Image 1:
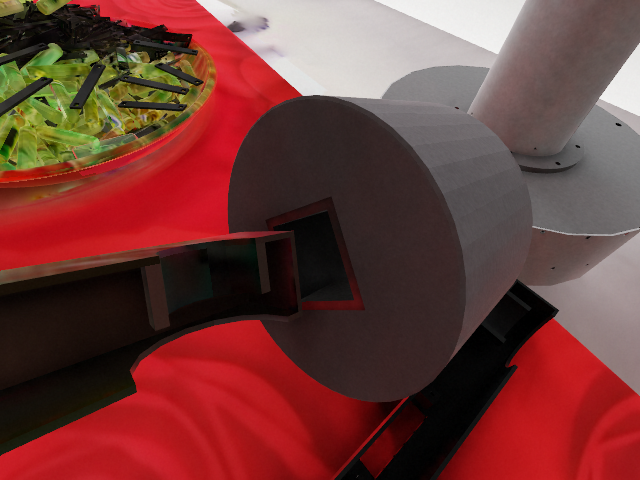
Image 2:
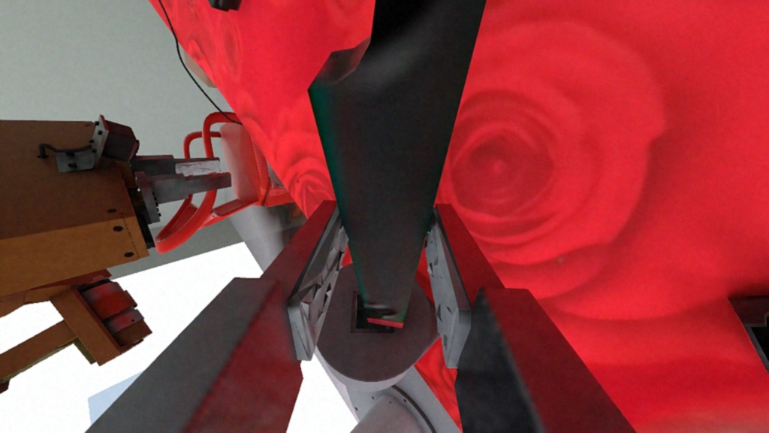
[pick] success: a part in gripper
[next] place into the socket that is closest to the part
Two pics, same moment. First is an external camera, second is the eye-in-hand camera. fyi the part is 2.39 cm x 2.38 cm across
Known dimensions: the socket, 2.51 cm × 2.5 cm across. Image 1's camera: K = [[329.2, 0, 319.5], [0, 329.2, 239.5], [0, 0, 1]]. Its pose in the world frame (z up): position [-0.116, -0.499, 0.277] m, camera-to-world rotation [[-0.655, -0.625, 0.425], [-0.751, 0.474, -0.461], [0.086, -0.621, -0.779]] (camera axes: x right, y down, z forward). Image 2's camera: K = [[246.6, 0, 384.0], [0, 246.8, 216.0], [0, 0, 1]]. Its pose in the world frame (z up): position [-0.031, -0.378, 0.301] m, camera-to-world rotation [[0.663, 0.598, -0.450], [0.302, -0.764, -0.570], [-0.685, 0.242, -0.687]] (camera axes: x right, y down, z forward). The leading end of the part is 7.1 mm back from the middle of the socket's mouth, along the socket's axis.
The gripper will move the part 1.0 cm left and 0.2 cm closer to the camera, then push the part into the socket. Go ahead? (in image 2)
No. Tilt the part's rear end 3.6° right and 6.1° farther from the camera, pivoting on its leading end. Twist it 10.0° counterclockwise, as seen from its rear end. Then make that move, and guide it straight in.
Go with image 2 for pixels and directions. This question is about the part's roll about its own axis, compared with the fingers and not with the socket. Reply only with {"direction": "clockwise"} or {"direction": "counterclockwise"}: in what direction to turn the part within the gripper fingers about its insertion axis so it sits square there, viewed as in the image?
{"direction": "counterclockwise"}
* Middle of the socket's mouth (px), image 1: (310, 260)
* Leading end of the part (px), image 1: (270, 270)
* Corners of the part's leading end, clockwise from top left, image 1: (241, 231), (293, 230), (302, 315), (251, 304)
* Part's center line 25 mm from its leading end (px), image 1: (191, 293)
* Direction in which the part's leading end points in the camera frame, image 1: [0.66, -0.15, 0.74]
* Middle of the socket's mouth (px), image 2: (372, 310)
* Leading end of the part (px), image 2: (387, 307)
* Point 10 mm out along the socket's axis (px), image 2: (373, 305)
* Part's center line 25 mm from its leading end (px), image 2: (387, 296)
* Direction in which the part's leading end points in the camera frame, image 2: [0.01, 0.58, 0.82]
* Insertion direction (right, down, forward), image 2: [-0.07, 0.65, 0.76]
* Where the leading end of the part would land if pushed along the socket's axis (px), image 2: (386, 311)
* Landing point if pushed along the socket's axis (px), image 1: (288, 263)
